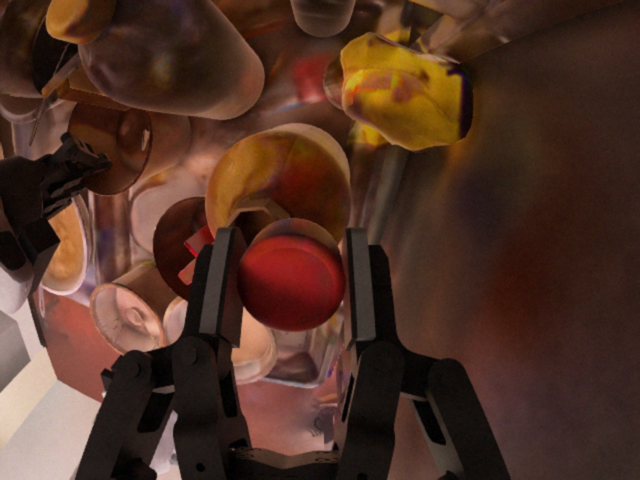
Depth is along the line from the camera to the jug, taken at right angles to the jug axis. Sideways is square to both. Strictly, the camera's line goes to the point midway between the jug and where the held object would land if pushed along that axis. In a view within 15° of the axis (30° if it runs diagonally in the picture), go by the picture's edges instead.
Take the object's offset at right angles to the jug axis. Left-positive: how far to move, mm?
18 mm
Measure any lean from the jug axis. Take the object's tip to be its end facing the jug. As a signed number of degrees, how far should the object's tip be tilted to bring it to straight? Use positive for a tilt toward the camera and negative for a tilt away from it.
+2.1°
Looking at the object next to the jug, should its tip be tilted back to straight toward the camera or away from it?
Its tip should be tilted back toward the camera.
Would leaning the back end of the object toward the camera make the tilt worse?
Yes
